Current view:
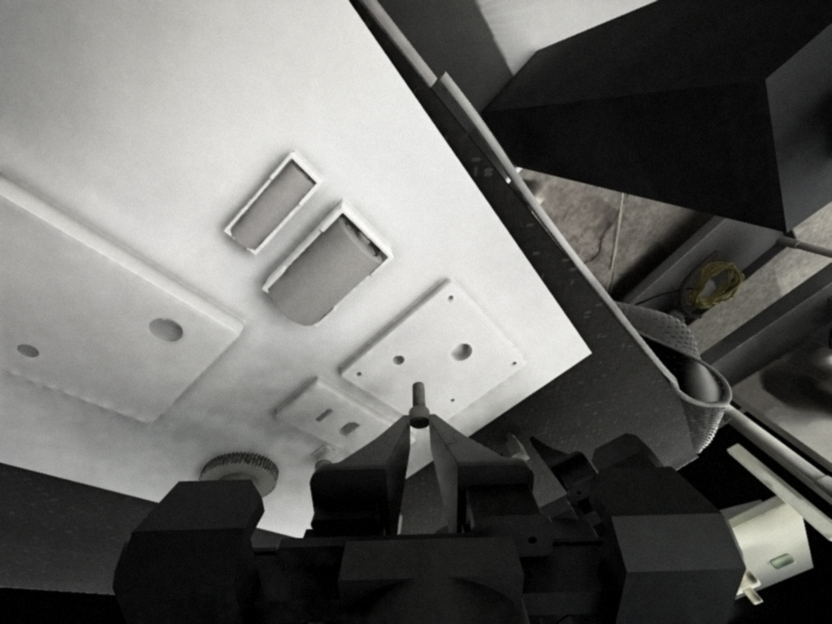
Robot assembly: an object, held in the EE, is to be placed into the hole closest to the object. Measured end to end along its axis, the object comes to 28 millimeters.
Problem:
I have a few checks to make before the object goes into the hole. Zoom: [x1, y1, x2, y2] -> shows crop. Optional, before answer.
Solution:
[380, 340, 490, 450]
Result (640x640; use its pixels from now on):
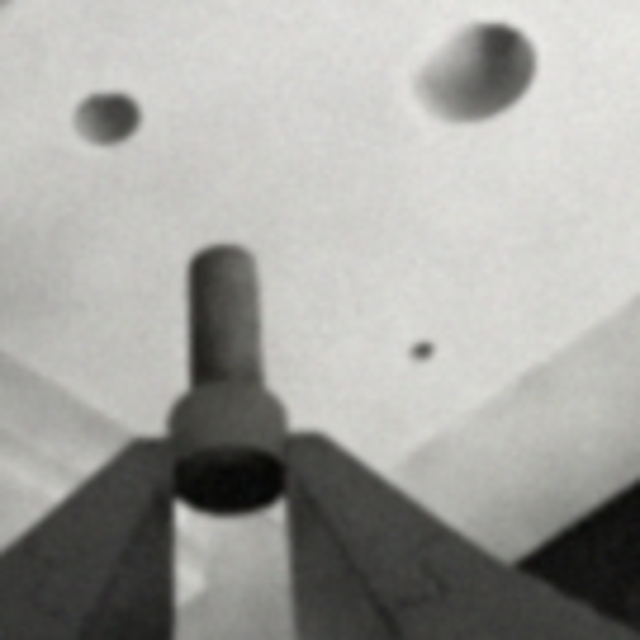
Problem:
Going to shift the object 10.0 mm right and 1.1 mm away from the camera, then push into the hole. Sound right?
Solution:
No. That move goes the wrong way. Swing the object's back end 9.4° right and 2.7° toward the camera, pivoting on its leading end. Shift the object 10.0 mm left and 1.1 mm away from the camera. Then push it straight in.
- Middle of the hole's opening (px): [105, 119]
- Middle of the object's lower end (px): [222, 267]
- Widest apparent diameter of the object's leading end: 71 px
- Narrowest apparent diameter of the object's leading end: 47 px
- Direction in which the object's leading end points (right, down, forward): [-0.02, -0.58, 0.81]
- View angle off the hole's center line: 41.0°
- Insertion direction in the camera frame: [-0.17, -0.52, 0.84]
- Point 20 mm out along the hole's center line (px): [126, 226]
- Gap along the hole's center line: 31.1 mm
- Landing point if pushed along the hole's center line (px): [179, 96]
